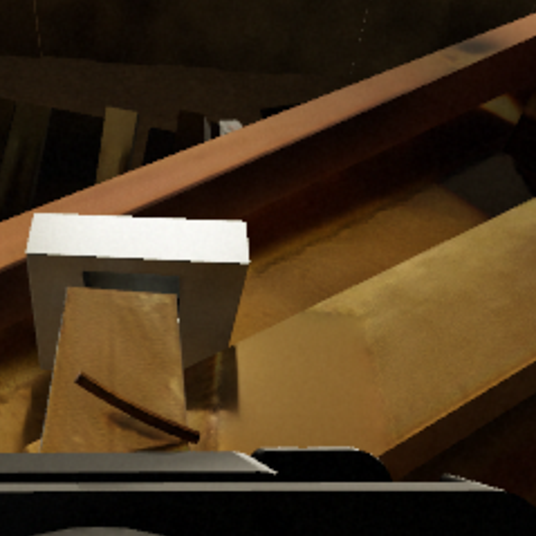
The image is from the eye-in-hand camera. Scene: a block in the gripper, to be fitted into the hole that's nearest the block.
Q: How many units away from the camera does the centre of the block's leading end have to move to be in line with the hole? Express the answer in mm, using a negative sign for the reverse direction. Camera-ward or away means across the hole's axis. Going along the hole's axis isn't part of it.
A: +26.3
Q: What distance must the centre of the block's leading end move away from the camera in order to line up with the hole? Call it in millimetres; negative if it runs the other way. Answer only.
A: +26.3
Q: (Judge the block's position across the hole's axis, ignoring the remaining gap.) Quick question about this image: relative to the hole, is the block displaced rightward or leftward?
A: It's displaced leftward.
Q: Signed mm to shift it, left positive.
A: -3.4 mm
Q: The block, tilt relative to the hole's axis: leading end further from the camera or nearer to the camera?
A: Further
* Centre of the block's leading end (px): [123, 321]
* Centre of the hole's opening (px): [132, 297]
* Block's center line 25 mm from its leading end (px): [120, 360]
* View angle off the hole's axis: 48 deg
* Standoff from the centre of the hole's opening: 36.8 mm
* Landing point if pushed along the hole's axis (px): [127, 257]
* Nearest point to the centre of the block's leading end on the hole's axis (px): [128, 359]
